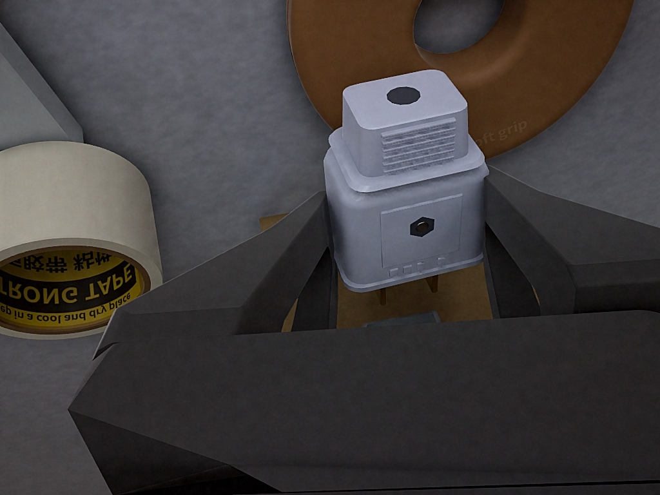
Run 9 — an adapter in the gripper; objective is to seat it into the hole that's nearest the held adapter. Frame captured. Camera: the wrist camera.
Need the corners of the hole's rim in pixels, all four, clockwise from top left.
(366, 324), (432, 312), (443, 339), (374, 352)
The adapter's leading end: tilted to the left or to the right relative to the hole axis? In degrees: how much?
Right, 1 deg
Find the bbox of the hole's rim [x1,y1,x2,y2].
[366, 312, 443, 352]
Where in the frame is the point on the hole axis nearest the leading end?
(404, 300)
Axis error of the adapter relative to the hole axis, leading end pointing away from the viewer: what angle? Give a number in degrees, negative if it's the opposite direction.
1
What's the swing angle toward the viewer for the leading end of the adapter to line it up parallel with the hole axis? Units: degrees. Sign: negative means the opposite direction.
1
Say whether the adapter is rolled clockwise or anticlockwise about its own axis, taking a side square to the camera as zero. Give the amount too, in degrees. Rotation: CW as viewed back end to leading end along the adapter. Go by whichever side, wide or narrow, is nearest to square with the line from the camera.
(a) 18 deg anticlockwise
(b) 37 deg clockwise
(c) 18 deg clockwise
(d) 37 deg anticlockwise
a
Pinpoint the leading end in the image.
(405, 290)
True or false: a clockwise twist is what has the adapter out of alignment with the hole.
False
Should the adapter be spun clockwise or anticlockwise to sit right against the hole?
clockwise
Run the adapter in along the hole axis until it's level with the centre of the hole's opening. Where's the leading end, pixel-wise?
(405, 322)
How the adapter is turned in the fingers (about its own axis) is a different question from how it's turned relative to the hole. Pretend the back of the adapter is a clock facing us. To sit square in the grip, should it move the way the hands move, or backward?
It should move the way the hands move, 16°.
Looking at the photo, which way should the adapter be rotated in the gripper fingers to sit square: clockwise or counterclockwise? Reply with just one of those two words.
clockwise
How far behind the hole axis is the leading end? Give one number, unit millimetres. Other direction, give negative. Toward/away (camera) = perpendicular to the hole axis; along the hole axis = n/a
3.2
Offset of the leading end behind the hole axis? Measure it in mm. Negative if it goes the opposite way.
3.2
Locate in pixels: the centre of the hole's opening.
(404, 331)
